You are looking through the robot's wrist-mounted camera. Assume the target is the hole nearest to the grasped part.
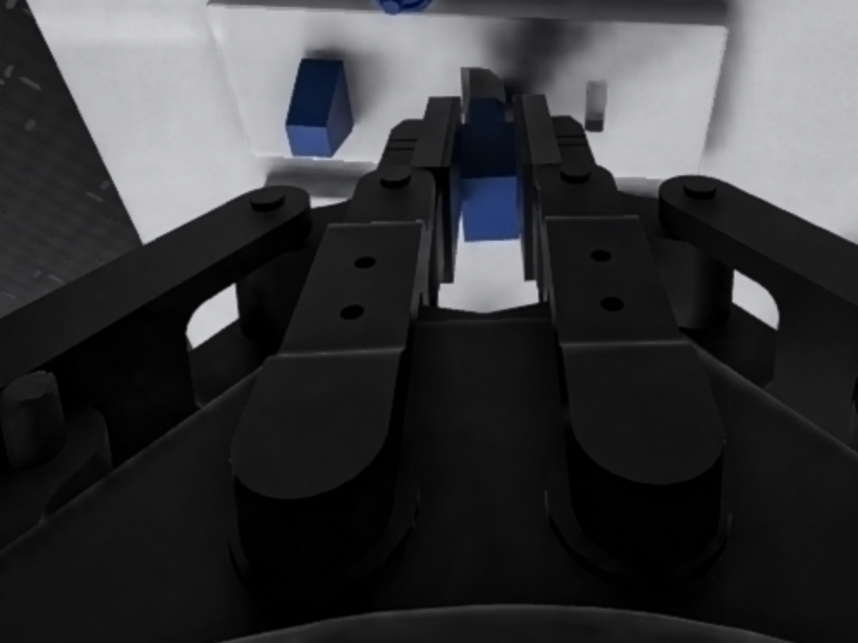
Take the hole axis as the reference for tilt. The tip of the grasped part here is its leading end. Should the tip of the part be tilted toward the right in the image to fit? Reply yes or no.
yes

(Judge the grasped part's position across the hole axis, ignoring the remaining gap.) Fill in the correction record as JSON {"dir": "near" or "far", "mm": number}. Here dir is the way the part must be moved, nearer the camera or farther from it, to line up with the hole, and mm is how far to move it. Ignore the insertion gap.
{"dir": "near", "mm": 5}

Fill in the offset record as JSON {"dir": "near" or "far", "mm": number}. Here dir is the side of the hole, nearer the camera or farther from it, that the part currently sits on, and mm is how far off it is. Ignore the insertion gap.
{"dir": "far", "mm": 5}

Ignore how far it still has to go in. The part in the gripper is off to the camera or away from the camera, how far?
Away from the camera, 5 mm.

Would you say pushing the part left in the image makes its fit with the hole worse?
No

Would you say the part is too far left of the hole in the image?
No

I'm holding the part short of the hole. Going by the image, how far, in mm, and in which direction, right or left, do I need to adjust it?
2 mm, left
